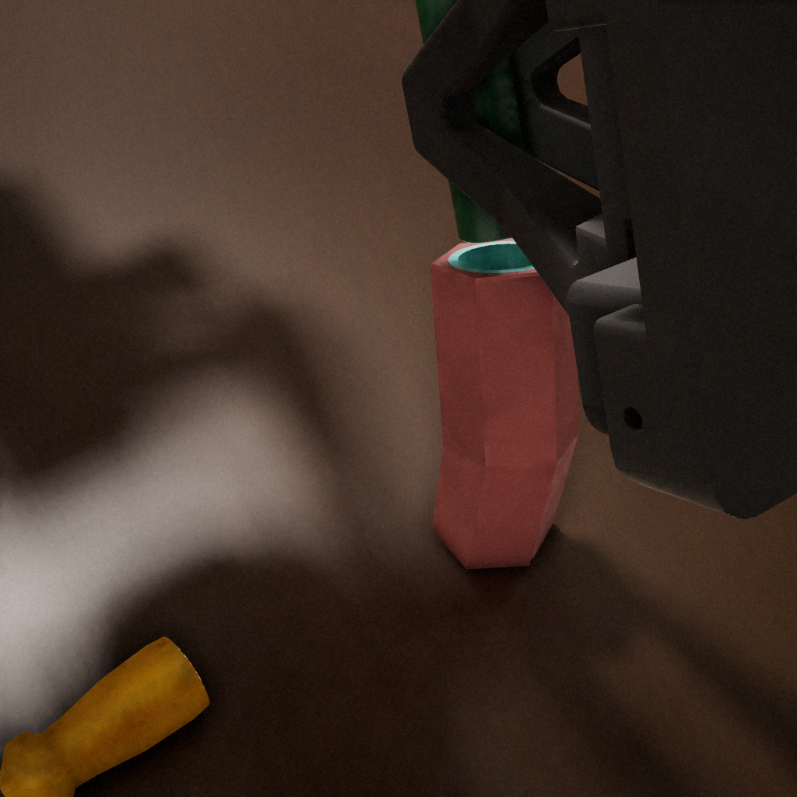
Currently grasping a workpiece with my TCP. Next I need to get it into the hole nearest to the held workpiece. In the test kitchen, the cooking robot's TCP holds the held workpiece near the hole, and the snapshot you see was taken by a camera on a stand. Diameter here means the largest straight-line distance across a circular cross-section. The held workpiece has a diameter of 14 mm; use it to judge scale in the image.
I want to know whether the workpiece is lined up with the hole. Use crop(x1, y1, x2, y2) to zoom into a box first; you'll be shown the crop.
crop(390, 30, 660, 300)
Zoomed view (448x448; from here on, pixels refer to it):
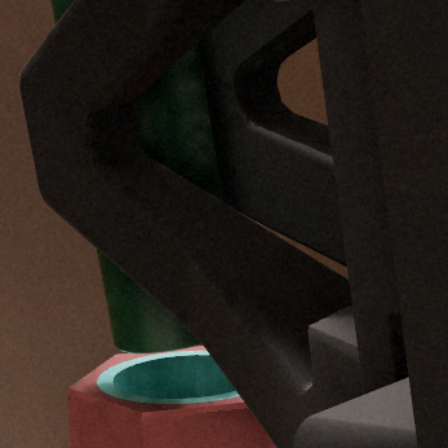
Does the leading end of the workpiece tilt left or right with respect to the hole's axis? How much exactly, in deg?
7° right
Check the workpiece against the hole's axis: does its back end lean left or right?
Left
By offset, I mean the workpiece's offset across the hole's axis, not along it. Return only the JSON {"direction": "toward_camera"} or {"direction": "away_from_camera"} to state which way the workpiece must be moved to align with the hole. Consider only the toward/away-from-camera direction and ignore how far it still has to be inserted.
{"direction": "away_from_camera"}
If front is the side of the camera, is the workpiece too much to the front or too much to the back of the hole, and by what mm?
Too much to the front, 2.5 mm.
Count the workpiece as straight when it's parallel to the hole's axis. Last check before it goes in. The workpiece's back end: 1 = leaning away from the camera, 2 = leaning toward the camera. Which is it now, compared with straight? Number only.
1
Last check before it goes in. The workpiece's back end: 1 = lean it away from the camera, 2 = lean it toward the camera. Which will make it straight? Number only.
2
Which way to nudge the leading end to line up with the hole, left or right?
Right
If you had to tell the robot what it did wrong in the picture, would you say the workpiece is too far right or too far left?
I'd say it's too far left.
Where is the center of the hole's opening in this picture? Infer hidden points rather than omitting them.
(187, 376)
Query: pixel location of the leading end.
(179, 337)
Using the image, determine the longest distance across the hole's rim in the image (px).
150
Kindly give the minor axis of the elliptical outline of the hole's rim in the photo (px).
43
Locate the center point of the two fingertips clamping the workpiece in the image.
(100, 118)
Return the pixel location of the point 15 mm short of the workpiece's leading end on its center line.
(155, 199)
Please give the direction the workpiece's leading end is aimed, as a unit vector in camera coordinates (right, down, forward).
[0.20, 0.92, 0.33]
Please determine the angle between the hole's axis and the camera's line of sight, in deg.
73
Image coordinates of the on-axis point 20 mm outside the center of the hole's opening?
(179, 194)
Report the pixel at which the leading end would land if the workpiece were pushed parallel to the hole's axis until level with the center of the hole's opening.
(181, 382)
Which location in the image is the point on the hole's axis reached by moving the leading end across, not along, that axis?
(185, 331)
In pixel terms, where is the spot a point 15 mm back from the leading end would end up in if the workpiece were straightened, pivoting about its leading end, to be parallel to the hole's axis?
(172, 198)
